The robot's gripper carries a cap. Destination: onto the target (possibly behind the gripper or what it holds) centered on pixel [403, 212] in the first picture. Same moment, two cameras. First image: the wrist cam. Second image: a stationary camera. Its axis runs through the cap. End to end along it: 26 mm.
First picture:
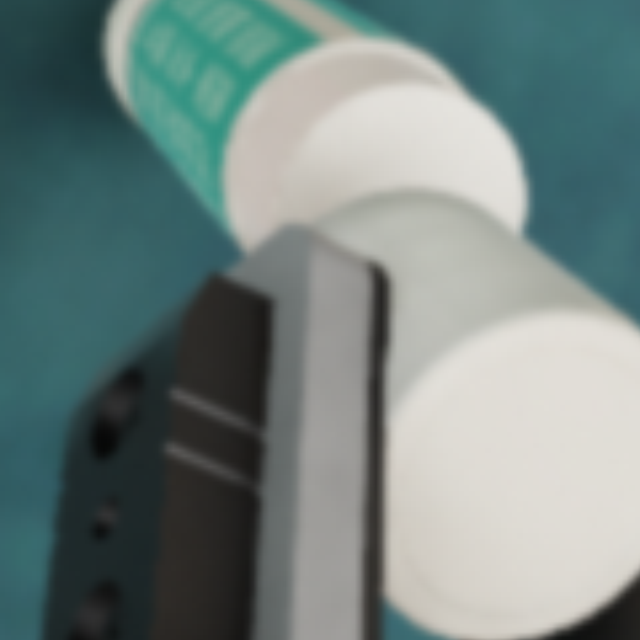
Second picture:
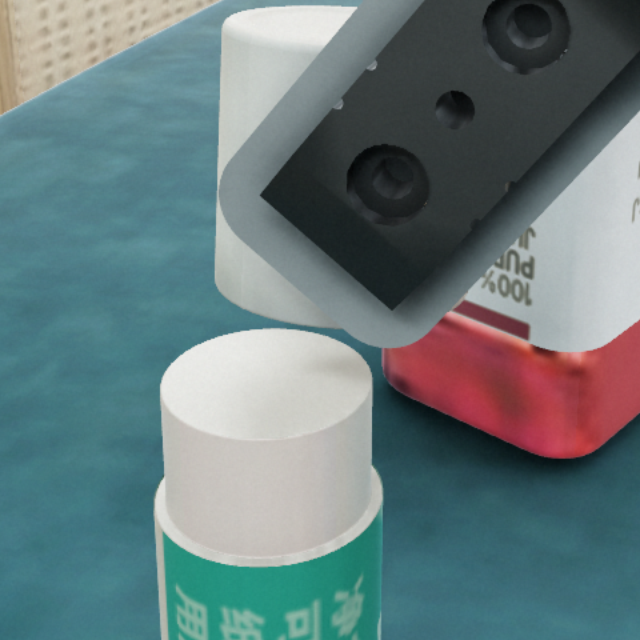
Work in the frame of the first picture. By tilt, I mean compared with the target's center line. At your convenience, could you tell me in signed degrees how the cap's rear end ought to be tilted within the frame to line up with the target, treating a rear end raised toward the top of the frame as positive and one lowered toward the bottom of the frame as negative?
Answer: +5°

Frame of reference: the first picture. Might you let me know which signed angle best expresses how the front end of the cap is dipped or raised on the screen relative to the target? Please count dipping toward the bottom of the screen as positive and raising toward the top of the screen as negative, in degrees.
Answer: -5°

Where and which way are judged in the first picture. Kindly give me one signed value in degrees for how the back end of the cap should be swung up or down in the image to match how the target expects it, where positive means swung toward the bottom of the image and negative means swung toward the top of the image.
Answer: -5°

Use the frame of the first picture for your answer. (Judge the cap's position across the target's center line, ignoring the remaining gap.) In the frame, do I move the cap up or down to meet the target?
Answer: up

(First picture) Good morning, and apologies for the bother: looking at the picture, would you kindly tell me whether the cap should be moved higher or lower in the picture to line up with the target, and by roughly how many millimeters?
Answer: Higher, by 6.7 mm

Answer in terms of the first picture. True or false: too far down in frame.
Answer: True

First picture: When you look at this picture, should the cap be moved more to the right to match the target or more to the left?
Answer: right

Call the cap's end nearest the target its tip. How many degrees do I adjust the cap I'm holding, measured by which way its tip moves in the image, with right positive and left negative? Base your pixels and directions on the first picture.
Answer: 5°

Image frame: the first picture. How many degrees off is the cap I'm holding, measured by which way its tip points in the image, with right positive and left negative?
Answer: -5°

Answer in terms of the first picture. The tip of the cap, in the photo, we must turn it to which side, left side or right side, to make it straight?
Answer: right
